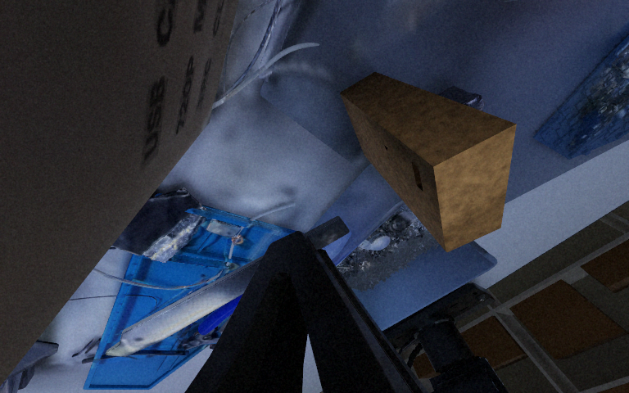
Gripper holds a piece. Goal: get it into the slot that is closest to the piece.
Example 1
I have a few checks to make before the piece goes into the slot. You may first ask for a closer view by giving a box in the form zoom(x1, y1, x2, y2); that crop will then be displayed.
zoom(270, 120, 460, 310)
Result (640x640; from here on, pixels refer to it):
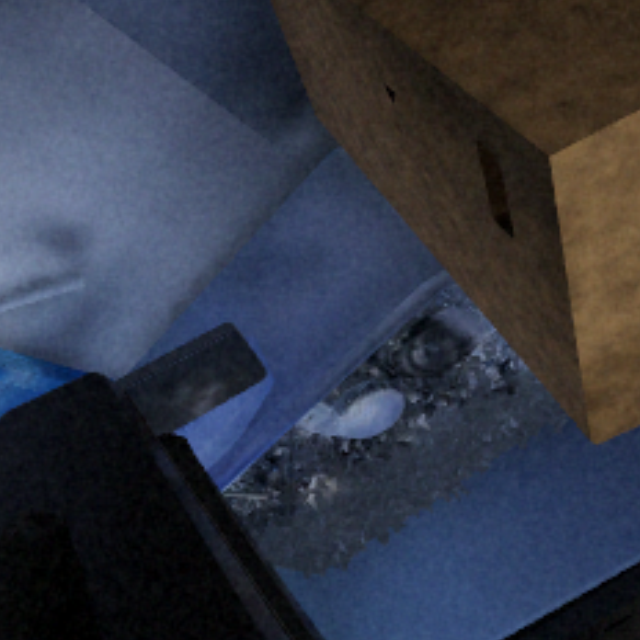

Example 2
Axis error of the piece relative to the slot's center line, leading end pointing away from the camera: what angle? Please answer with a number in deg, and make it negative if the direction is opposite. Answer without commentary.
-1

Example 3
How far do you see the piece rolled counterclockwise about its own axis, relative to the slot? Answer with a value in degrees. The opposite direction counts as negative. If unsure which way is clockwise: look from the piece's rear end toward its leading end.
+1

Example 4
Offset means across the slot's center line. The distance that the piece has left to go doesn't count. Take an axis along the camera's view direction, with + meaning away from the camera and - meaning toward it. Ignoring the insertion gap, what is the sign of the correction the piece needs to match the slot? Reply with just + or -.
+

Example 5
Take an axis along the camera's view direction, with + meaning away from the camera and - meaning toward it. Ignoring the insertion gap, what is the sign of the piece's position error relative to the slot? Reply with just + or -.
-
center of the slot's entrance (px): [495, 191]
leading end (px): [251, 348]
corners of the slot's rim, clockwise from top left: [474, 137], [498, 157], [515, 241], [493, 219]
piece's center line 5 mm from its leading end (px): [211, 370]
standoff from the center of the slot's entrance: 30.6 mm
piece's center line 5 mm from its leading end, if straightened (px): [210, 369]
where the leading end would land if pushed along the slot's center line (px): [522, 210]
